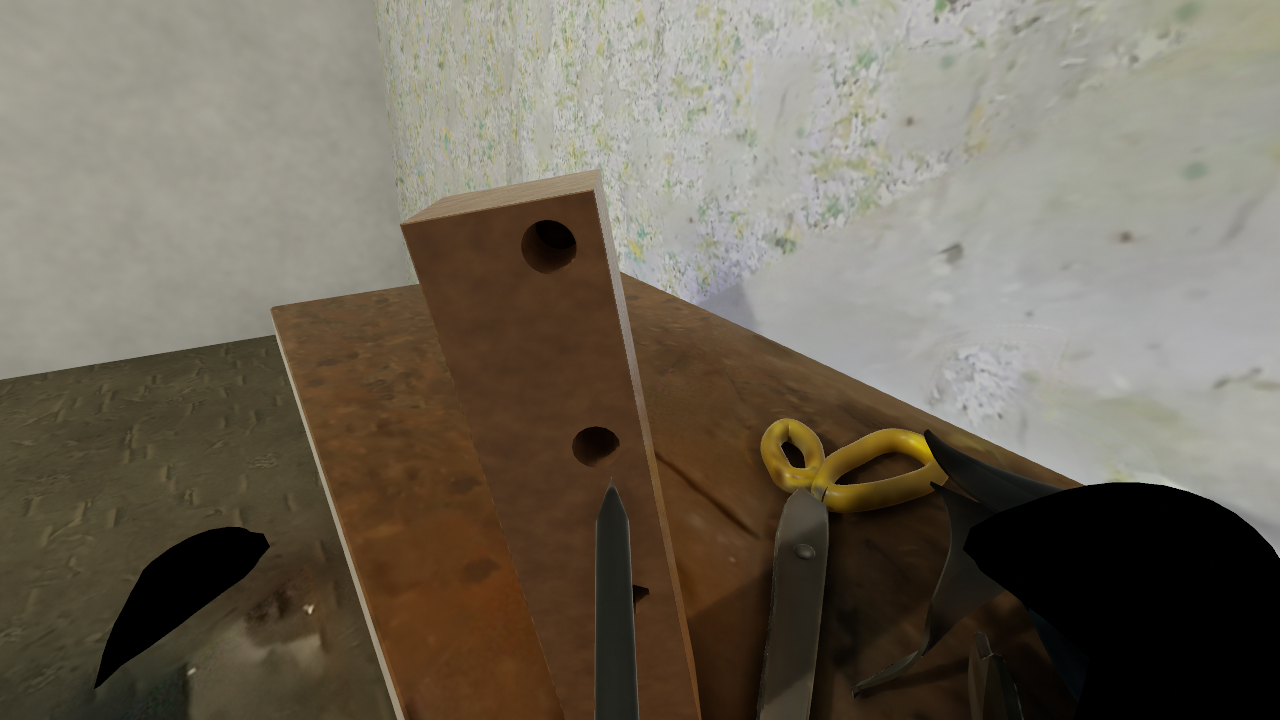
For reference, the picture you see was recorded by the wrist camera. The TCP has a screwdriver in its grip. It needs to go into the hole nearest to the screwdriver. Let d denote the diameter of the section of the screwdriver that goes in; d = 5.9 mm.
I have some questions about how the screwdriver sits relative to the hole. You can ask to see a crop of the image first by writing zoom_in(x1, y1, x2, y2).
zoom_in(490, 390, 710, 610)
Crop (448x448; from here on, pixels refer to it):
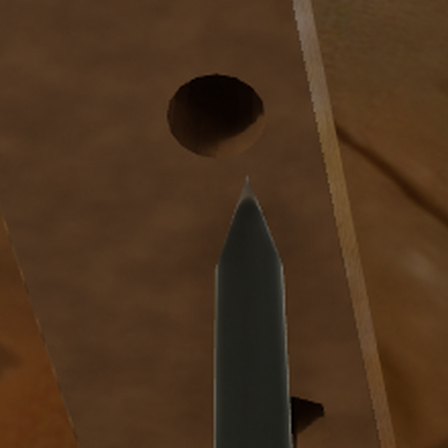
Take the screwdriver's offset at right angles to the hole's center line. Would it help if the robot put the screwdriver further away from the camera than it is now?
Yes
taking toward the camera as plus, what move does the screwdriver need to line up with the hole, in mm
-1.8 mm
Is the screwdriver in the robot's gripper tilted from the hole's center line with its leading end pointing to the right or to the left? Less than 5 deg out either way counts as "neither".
neither
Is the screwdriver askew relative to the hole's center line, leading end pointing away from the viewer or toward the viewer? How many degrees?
toward, 8 deg
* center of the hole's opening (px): (216, 116)
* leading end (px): (247, 175)
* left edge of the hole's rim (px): (166, 114)
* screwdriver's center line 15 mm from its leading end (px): (250, 295)
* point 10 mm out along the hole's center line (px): (212, 171)
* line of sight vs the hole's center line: 32 deg
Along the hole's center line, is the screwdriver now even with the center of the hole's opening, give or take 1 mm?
no
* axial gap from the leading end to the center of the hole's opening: 12.9 mm
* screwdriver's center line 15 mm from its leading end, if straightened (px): (243, 276)
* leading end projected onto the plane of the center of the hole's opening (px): (249, 104)
